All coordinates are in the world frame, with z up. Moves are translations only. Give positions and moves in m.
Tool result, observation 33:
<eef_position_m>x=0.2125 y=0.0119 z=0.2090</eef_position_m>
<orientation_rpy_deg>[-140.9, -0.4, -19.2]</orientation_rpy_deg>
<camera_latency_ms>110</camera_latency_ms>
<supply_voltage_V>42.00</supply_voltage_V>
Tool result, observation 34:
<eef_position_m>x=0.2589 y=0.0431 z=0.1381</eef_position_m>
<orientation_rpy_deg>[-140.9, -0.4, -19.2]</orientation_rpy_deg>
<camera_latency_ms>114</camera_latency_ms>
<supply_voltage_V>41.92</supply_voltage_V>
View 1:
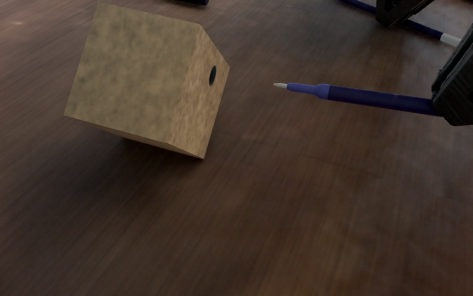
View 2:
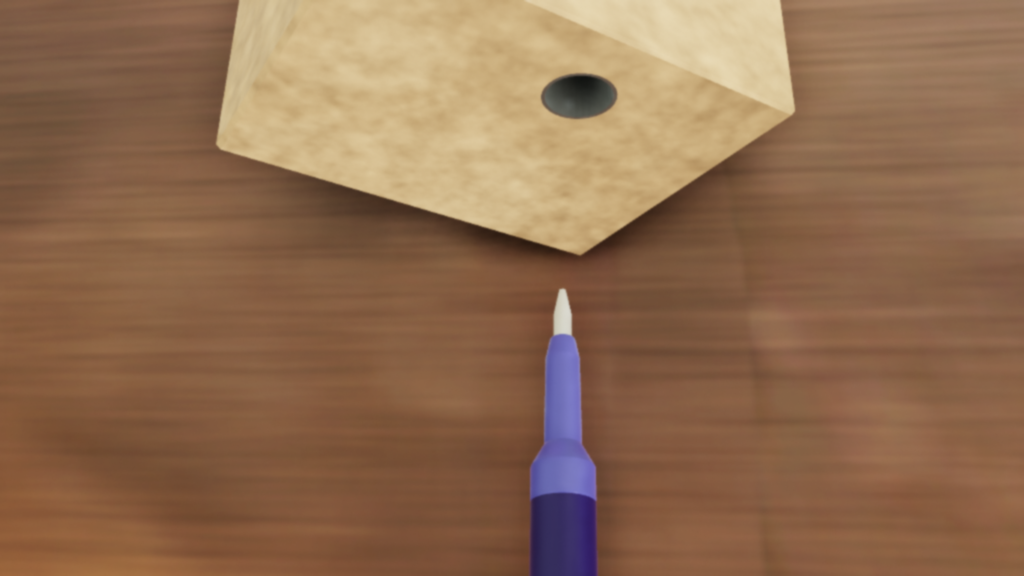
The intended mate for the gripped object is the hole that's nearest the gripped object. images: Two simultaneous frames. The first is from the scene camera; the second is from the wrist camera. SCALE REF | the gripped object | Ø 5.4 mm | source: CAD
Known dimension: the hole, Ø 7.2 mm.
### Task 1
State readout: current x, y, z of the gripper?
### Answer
x=0.2589 y=0.0431 z=0.1381
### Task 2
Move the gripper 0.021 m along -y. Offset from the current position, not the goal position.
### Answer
x=0.0000 y=-0.0210 z=0.0000
